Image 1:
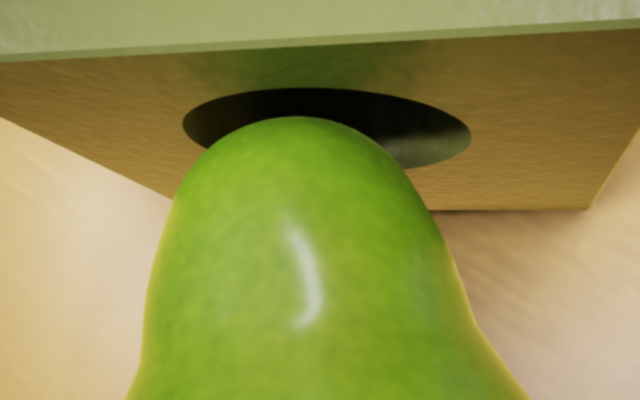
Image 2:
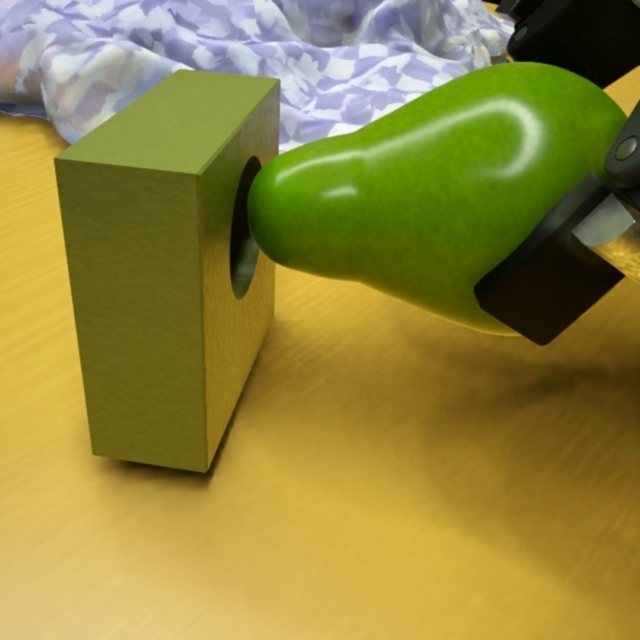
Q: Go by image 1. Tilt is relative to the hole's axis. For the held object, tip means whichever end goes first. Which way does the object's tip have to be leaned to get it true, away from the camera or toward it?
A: Toward
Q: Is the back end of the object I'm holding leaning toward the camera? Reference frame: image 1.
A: Yes.
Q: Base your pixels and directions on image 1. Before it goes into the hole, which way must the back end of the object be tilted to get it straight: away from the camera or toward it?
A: The back end must be tilted 7° away from the camera.
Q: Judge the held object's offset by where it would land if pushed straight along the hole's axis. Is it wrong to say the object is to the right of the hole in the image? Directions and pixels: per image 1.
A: Yes
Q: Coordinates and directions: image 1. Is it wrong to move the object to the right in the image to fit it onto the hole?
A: No
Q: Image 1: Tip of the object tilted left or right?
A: Left
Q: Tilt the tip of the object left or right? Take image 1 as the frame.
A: Right
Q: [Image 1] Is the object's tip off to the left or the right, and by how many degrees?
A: The left, 10°
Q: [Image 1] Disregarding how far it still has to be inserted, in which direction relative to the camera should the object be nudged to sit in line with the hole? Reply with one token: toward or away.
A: away
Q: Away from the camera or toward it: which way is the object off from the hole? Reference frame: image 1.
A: toward
